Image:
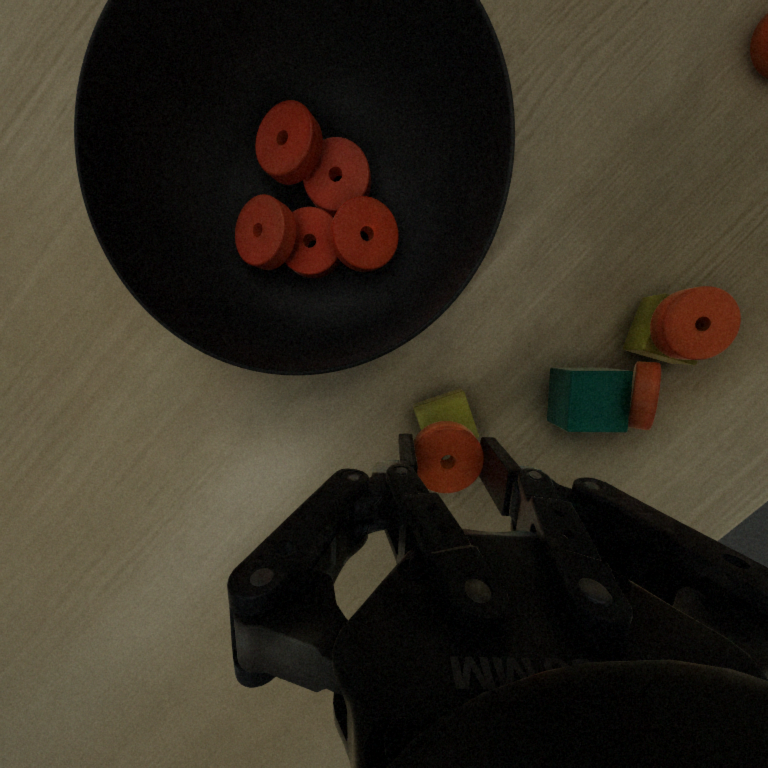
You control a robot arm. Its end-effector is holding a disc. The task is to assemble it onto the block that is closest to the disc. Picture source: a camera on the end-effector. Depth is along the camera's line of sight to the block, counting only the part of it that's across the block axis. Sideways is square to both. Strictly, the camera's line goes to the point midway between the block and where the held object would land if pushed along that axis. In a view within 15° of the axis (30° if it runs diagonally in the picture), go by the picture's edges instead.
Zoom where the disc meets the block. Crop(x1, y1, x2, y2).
crop(360, 350, 510, 500)
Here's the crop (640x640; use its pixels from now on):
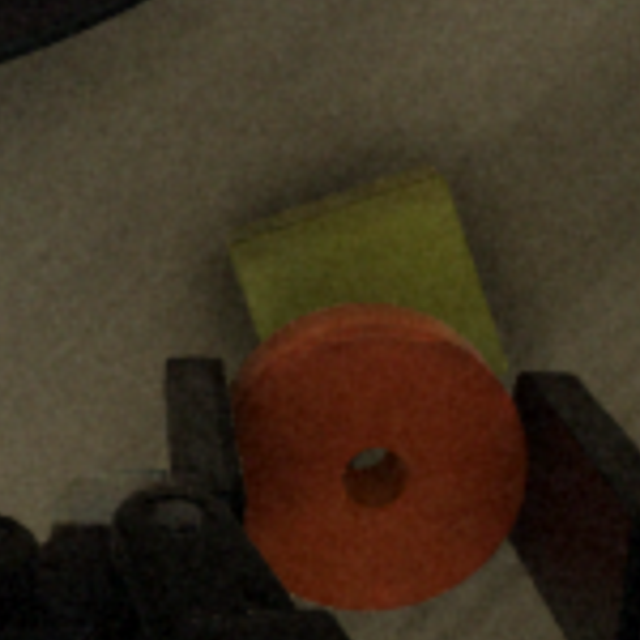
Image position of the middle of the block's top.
(369, 310)
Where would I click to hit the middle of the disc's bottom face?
(359, 438)
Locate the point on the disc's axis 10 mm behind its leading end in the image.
(374, 475)
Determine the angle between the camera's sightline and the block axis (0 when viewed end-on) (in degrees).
16
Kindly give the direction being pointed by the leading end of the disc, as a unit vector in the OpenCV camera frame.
[0.00, -0.23, 0.97]
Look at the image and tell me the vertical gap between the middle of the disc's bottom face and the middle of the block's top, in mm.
19.5
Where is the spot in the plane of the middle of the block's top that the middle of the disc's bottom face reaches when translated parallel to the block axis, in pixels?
(339, 390)
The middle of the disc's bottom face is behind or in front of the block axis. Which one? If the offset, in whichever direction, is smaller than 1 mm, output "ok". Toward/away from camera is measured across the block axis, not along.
behind
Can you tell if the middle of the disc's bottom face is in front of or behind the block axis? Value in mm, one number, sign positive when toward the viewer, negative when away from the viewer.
-8.6
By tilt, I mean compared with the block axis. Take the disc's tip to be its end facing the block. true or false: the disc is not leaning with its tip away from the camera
true
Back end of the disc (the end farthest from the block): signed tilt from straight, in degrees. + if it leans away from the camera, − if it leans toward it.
7°
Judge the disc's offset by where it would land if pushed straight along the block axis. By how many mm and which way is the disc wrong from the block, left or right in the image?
8.6 mm left
